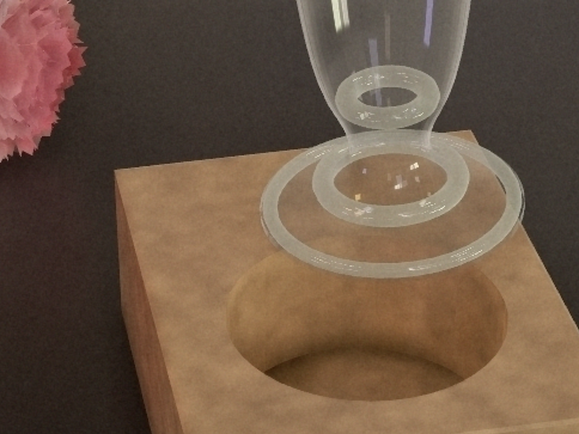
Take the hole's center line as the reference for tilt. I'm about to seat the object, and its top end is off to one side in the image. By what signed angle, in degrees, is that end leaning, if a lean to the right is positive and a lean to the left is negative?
-3°
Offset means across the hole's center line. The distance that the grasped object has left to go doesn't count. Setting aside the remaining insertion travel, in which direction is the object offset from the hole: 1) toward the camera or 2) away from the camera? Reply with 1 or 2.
2
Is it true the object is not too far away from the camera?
No
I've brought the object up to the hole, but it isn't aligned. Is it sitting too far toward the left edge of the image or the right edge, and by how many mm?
The right edge, 4.3 mm
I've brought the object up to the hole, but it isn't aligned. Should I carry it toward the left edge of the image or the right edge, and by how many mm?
The left edge, 4.3 mm
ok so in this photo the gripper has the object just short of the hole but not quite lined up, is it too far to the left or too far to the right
too far to the right
